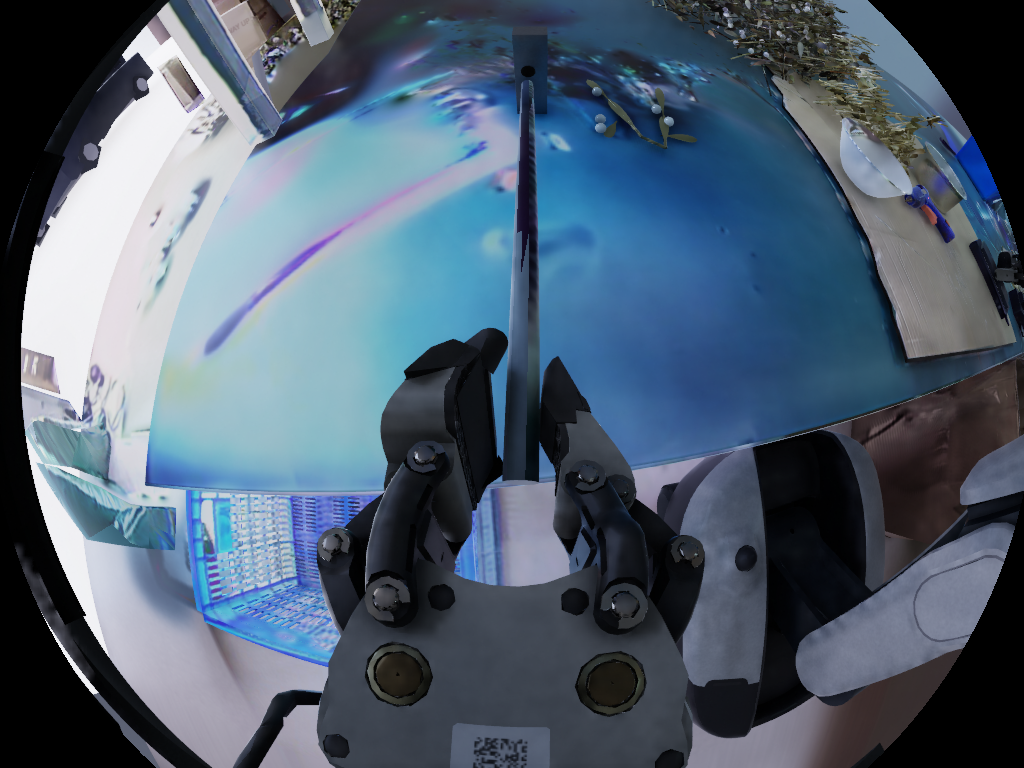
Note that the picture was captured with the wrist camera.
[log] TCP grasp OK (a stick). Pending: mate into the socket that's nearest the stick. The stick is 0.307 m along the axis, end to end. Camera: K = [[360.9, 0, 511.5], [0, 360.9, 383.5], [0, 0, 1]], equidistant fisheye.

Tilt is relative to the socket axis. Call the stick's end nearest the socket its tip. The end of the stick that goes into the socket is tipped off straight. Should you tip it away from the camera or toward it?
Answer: toward

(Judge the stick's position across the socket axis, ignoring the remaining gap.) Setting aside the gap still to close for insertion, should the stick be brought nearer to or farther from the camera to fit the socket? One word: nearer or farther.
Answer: nearer

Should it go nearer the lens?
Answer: Yes

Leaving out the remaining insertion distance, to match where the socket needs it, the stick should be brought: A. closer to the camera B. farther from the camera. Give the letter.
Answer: A
